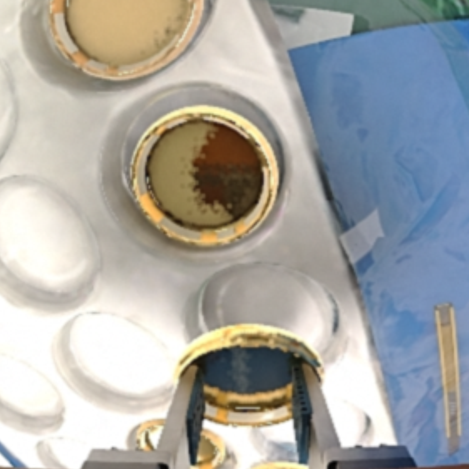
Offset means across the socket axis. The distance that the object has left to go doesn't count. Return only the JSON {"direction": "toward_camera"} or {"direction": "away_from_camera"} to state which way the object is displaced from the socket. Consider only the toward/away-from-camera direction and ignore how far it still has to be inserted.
{"direction": "toward_camera"}
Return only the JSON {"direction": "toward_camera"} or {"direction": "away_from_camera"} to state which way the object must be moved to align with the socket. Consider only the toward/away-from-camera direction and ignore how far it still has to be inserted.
{"direction": "away_from_camera"}
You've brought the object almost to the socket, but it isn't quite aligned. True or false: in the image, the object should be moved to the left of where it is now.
False
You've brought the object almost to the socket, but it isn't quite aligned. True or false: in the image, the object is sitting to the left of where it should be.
True
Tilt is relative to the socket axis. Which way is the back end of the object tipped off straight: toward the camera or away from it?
The back end is tipped away from the camera.
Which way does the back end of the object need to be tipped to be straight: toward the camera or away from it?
The back end needs to be tipped toward the camera.
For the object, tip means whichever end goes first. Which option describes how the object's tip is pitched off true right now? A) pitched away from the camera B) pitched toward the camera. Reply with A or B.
B
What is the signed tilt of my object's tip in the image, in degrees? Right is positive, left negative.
-8.4°
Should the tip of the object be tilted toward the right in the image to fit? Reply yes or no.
yes
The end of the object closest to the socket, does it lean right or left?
It leans left.
